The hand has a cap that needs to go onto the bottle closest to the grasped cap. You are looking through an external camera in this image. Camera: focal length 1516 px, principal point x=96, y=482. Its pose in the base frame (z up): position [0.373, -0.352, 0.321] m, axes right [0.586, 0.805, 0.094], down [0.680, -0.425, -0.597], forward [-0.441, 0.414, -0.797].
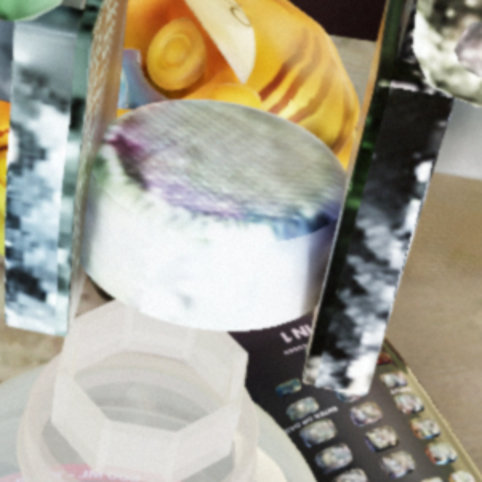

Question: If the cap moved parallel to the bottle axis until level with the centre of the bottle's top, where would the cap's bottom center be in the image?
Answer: x=184, y=348
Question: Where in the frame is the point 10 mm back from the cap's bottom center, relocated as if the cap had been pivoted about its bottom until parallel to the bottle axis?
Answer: x=220, y=178
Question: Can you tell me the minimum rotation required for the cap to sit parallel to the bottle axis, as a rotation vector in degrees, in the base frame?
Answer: [7, 8, 0]
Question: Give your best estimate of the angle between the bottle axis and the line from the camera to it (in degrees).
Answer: 42°
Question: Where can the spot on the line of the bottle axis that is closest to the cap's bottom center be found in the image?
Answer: x=171, y=269
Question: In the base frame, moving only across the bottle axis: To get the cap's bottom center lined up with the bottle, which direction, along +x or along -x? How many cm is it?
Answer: 0.0 cm
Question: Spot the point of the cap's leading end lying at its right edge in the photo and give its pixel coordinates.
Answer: x=334, y=276
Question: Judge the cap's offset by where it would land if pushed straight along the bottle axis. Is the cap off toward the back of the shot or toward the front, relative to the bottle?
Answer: Toward the back
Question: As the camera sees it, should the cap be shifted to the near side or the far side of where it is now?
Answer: the near side
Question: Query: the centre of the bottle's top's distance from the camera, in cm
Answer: 16.5 cm
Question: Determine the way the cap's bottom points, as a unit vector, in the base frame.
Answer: [0.14, -0.12, -0.98]
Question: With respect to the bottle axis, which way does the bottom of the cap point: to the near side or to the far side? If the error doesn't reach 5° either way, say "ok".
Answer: Near side
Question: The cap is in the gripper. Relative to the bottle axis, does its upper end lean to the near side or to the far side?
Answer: Far side
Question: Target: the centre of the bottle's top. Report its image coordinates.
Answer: x=153, y=365
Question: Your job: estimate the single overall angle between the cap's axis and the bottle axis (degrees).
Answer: 11°
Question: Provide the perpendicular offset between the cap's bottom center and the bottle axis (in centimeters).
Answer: 0.4 cm
